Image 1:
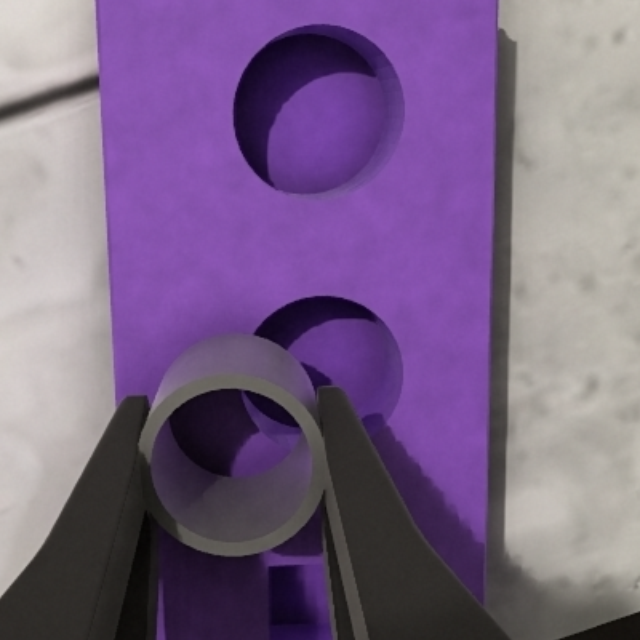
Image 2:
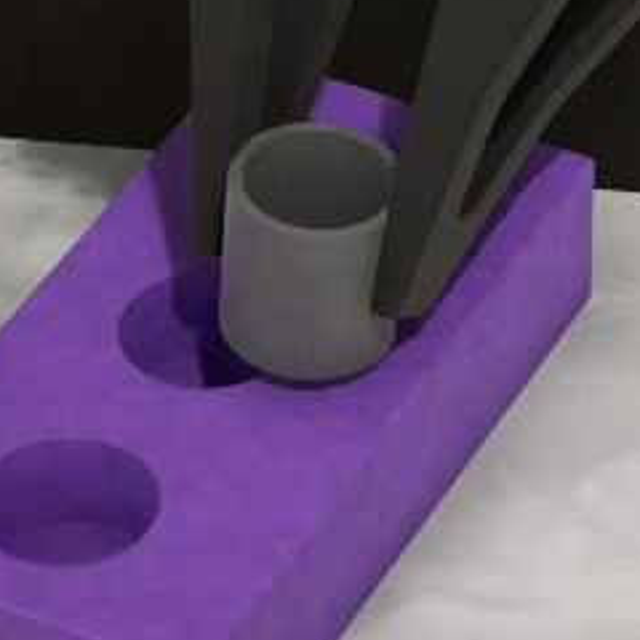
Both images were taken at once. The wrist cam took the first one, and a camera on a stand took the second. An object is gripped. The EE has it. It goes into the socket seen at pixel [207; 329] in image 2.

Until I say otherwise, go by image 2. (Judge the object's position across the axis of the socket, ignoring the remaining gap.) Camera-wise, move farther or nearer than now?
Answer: Farther

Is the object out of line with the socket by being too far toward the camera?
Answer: Yes

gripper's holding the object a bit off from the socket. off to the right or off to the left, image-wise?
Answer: to the right

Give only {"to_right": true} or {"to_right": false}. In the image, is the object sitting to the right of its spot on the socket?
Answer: {"to_right": true}

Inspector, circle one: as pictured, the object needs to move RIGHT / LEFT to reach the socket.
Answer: Left

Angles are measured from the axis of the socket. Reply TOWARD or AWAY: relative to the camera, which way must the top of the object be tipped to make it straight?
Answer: AWAY

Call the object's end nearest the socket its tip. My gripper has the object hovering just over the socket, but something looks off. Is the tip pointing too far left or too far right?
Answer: Too far left.

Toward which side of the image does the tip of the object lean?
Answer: Left
